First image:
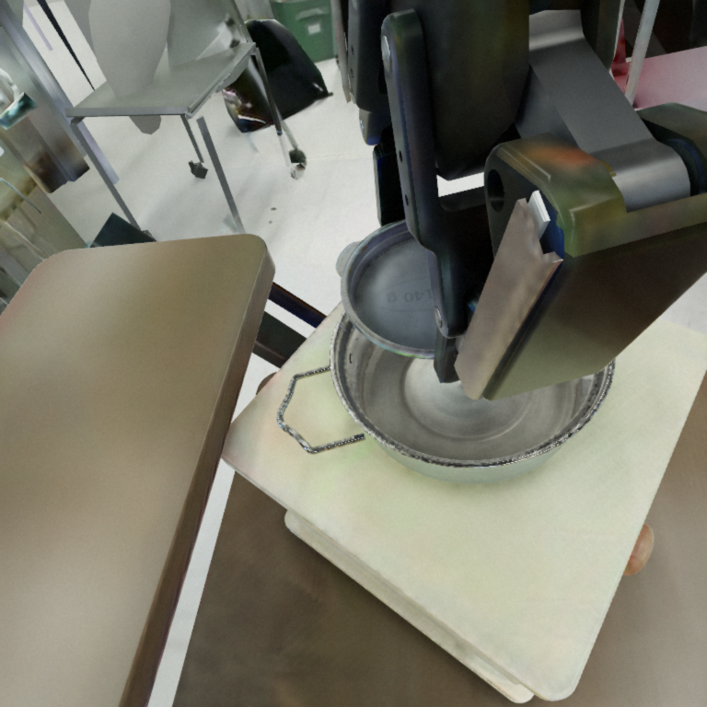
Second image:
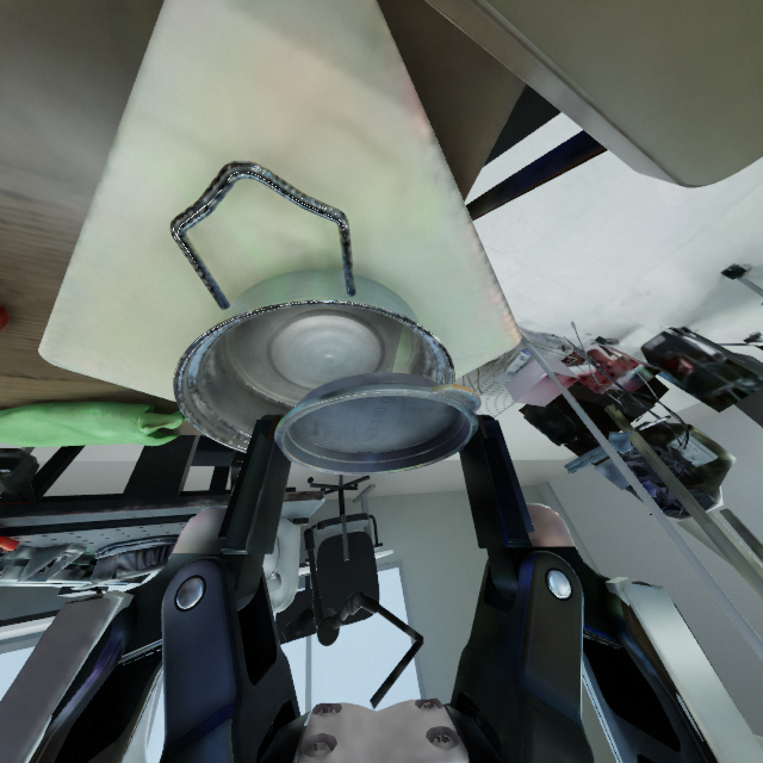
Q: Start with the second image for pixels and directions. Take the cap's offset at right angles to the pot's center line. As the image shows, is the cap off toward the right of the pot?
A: Yes
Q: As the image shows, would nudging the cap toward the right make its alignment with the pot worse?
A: Yes
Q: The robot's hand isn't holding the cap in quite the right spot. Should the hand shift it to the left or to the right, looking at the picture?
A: It should shift it to the left.
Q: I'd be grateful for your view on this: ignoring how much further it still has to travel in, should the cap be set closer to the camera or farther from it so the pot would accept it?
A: farther
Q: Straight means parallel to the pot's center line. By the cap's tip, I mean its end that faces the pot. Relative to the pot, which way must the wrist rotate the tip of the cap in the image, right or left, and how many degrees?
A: Left, 5 degrees
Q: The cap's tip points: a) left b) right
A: b
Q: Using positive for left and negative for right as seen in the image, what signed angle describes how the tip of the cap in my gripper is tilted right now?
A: -5°
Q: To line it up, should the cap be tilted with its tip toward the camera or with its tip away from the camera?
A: Tilt it 2° with its tip away from the camera.
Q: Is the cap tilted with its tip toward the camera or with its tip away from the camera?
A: It's tilted 2° with its tip toward the camera.
